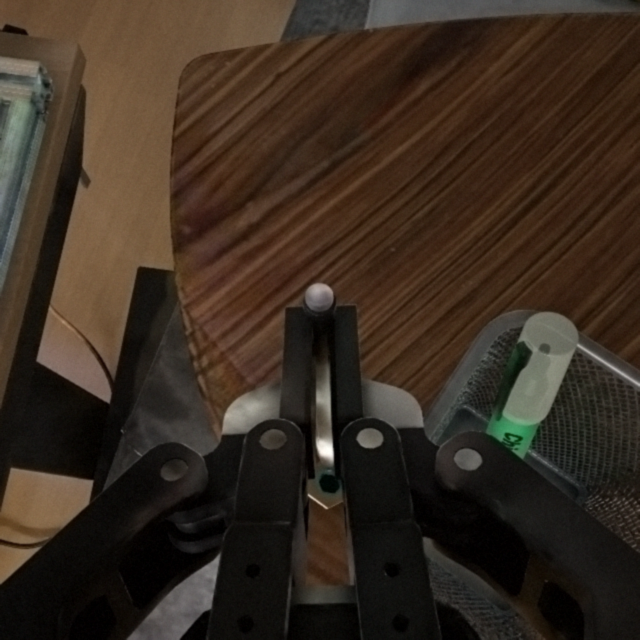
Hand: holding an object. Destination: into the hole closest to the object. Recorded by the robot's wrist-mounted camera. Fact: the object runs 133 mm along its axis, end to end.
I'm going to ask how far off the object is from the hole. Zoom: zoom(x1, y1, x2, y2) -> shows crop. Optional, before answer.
zoom(260, 420, 360, 520)
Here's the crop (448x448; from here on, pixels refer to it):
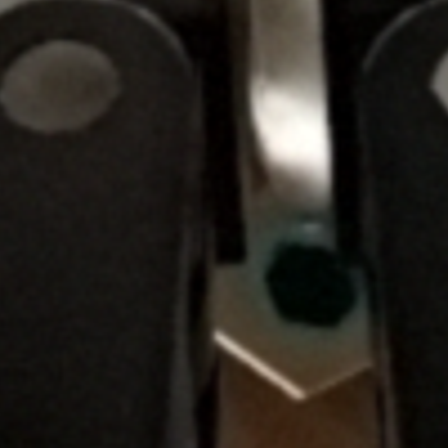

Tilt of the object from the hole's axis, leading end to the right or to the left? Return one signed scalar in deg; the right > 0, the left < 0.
+2

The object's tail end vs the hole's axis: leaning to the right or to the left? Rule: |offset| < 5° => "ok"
ok

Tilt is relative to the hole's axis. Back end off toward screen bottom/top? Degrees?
Toward screen top, 14°

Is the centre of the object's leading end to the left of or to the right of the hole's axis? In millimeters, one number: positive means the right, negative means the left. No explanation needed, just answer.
0

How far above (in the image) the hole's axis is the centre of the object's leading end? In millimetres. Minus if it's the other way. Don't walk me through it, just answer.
+5

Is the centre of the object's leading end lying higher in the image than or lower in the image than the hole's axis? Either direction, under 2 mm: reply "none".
higher
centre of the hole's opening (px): x=315, y=275
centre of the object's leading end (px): x=310, y=216
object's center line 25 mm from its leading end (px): x=304, y=123
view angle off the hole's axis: 3°
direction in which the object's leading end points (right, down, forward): [0.03, 0.48, 0.88]
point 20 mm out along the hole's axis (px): x=319, y=265
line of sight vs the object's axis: 17°
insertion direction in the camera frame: [0.00, 0.26, 0.97]

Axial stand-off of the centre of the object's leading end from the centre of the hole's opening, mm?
Can't tell exactly when looking along the axis: probably 0 to 15 mm. A look from the side would settle it.
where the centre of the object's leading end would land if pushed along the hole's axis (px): x=309, y=217
